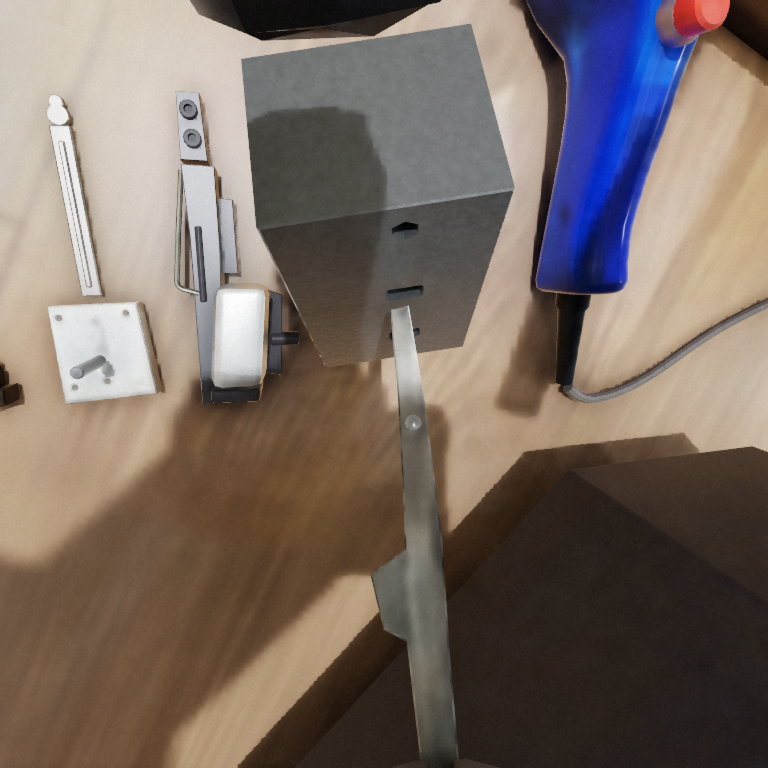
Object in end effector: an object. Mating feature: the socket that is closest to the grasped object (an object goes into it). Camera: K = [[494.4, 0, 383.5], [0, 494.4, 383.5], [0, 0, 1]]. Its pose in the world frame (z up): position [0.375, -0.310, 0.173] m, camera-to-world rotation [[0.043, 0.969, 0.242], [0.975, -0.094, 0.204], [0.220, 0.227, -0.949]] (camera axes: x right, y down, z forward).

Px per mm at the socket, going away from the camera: 1.7
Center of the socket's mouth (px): x=404, y=293
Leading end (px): x=399, y=308
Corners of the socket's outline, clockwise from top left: x=385, y=290, x=423, y=284, x=423, y=295, x=386, y=301
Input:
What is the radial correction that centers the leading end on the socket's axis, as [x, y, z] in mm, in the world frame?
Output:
[-0.4, 1.9, 0.6]
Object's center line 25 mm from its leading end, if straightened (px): x=415, y=398
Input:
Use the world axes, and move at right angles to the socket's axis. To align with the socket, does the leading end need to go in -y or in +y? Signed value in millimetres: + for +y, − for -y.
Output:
1.9
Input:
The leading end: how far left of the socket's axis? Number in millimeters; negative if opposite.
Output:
2.0
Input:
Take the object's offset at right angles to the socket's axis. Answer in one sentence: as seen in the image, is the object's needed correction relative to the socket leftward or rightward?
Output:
Its needed correction is rightward.
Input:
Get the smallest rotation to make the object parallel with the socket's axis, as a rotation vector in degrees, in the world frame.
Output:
[-3, 6, 5]
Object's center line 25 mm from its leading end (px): x=408, y=395
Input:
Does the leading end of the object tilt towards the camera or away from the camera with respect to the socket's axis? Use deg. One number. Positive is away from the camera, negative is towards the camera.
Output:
8
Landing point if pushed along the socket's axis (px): x=397, y=295
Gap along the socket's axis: 3.9 mm
